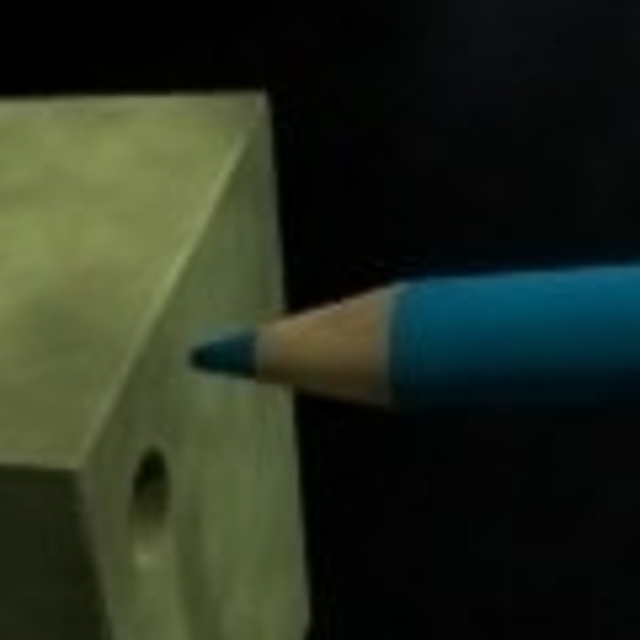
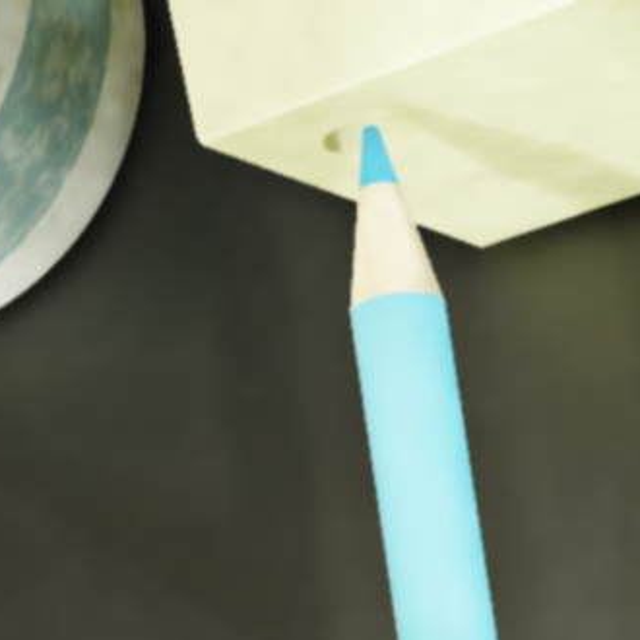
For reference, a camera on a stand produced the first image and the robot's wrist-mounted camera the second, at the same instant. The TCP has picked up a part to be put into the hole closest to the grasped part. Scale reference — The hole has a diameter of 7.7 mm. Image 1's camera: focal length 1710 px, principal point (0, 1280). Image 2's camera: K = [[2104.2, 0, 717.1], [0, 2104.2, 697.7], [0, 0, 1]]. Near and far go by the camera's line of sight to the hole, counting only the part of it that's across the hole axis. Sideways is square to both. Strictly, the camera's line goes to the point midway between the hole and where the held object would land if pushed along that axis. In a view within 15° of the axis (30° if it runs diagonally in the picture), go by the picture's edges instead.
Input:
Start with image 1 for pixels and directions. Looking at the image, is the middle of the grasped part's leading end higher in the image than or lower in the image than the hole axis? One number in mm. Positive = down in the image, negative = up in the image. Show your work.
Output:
Leading end at (189, 358), hole at (149, 508)
Gap along the axis ≈ 2.5 mm
Pushed straight in, it lands at (153, 357)
Its miss has a component of 150.5 px up in the image
Scale that way ≈ 16.35 px/mm
Offset = 150.5 / 16.35 = 9.2 mm
Answer: -9.2

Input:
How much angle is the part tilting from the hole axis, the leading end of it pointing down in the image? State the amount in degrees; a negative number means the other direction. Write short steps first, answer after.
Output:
Leading end at (189, 358)
20 mm back along its center line: (491, 342)
If it were straight, that would be at (493, 367)
The difference has a component of 24.3 px up in the image
At about 18.63 px/mm, that's 24.3 / 18.63 = 1.3 mm
Its back end leans asin(1.3 / 20) = 4° that way, so its leading end points down in the image
Answer: 4

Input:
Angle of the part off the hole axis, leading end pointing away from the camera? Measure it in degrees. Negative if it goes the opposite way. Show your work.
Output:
Leading end at (189, 358)
20 mm back along its center line: (491, 342)
If it were straight, that would be at (493, 367)
The difference has a component of 4.4 px toward the camera
At about 3.08 px/mm, that's 4.4 / 3.08 = 1.4 mm
Its back end leans asin(1.4 / 20) = 4° that way, so its leading end points away from the camera
Answer: 4

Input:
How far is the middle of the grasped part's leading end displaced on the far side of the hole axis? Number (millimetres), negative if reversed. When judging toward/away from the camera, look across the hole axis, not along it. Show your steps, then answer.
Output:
Image 1: leading end at (189, 358), hole at (149, 508)
Image 2: leading end at (370, 125), hole at (369, 135)
Let g be the gap along the axis, d the offset away from image 1's camera, and s the offset downward in image 1
s ≈ -9.2 mm
In image 1 it looks 1.8 mm out along the axis: 0.94 g + 0.34 d + 0.01 s = 1.8
In image 2 it looks 0.2 mm across the axis (right is positive): 0.98 d - 0.17 s = 0.2
Solving: g = 2.5 mm, d = -1.4 mm
Answer: -1.4

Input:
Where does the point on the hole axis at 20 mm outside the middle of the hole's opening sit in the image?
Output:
(435, 526)

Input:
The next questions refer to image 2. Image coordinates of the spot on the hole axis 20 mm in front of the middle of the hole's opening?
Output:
(421, 376)

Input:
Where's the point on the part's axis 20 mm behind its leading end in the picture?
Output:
(408, 377)

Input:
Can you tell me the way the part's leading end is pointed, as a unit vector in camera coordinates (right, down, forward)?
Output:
[-0.16, -0.98, 0.13]

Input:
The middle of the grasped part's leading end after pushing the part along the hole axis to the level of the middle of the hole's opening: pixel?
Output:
(363, 93)

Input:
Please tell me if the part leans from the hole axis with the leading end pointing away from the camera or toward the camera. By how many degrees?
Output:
away, 4 degrees

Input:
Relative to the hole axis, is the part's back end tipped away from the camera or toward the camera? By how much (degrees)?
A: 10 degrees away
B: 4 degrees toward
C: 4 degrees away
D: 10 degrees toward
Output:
B
